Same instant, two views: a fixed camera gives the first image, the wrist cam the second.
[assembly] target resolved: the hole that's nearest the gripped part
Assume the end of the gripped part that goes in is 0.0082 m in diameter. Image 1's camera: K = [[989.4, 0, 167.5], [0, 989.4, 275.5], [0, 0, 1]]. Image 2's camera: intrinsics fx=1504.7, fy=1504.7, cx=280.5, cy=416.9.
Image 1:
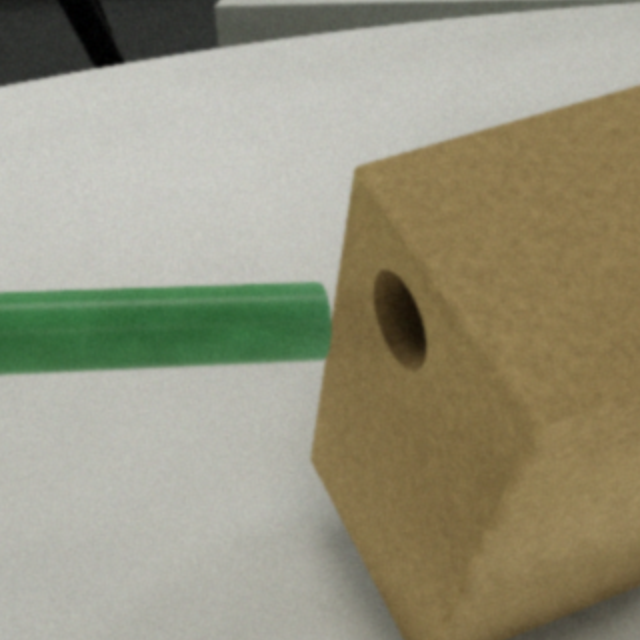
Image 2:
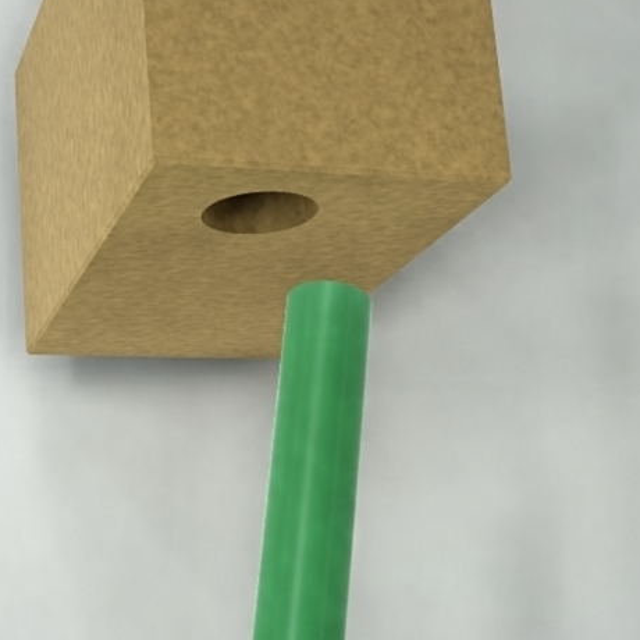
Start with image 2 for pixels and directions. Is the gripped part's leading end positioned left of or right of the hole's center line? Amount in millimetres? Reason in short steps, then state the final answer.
Leading end at (329, 301), hole at (259, 213)
Gap along the axis ≈ 12.0 mm
Pushed straight in, it lands at (319, 181)
Its miss has a component of 61.9 px right
Scale that way ≈ 10.22 px/mm
Offset = 61.9 / 10.22 = 6.1 mm
Answer: 6.1 mm right
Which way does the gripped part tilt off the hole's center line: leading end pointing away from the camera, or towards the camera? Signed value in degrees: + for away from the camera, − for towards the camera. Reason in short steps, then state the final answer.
If it were straight, the gripped part would be seen about 73° from end-on
It's seen about 62° from end-on
Its tail end leans 73 - 62 = 11° towards the camera, so its leading end points away from the camera
Answer: 11
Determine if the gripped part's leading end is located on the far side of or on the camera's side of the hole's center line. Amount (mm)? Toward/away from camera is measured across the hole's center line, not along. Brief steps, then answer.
Image 2: leading end at (329, 301), hole at (259, 213)
Image 1: leading end at (319, 321), hole at (398, 320)
Let g be the gap along the axis, d the offset away from image 2's camera, and s the offset to the right in image 2
s ≈ 6.1 mm
In image 2 it looks 8.7 mm out along the axis: 0.94 g + 0.35 d - 0.01 s = 8.7
In image 1 it looks -2.4 mm across the axis (down is positive): 0.8 d + 0.6 s = -2.4
Solving: g = 12.1 mm, d = -7.6 mm
Answer: 7.6 mm to the camera's side
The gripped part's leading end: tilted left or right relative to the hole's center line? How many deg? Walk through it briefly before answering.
Leading end at (329, 301)
30 mm back along its center line: (299, 610)
If it were straight, that would be at (357, 622)
The difference has a component of 57.3 px left
At about 11.41 px/mm, that's 57.3 / 11.41 = 5.0 mm
Its tail end leans asin(5.0 / 30) = 10° that way, so its leading end points right
Answer: 10° right
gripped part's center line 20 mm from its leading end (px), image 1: (122, 330)
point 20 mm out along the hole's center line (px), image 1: (233, 373)
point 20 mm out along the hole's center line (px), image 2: (274, 407)
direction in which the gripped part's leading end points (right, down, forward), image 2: [0.10, -0.91, 0.39]
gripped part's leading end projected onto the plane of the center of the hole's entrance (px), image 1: (425, 287)
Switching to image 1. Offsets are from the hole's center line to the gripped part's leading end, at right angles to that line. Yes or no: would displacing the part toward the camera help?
No
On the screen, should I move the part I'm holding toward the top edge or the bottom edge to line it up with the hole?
bottom
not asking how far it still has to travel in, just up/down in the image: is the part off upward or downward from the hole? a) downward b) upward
b
